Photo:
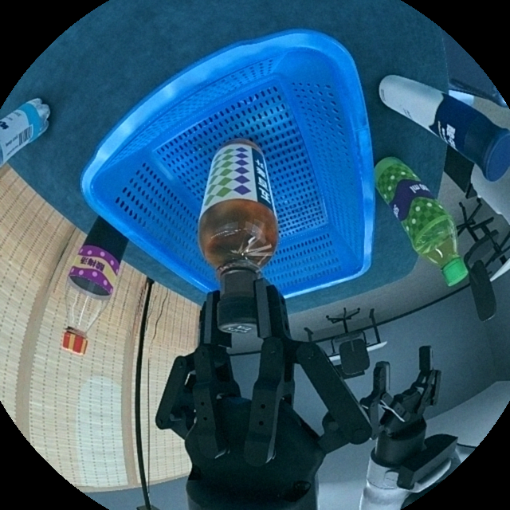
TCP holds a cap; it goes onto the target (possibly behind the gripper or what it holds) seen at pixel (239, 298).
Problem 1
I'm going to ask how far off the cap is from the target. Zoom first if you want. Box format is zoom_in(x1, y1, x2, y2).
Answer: zoom_in(180, 250, 280, 350)
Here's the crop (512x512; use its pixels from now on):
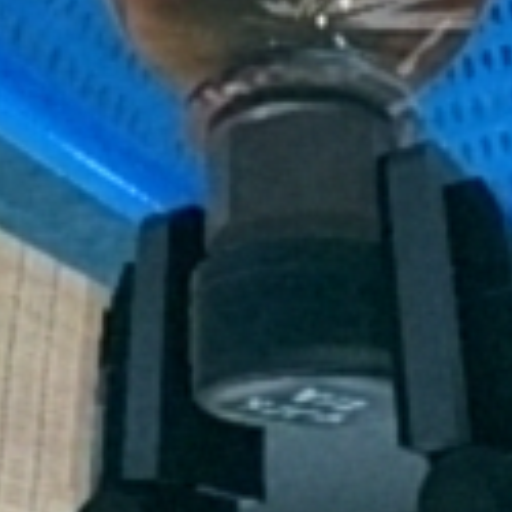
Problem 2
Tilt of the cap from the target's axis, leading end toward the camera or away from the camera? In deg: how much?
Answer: 1° toward
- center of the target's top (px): (303, 249)
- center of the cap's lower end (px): (310, 281)
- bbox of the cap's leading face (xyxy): [191, 234, 427, 319]
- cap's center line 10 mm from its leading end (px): (312, 356)
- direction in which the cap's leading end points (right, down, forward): [-0.06, -0.82, 0.57]
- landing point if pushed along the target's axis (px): (309, 259)
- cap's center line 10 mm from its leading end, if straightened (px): (312, 355)
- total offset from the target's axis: 3.4 mm
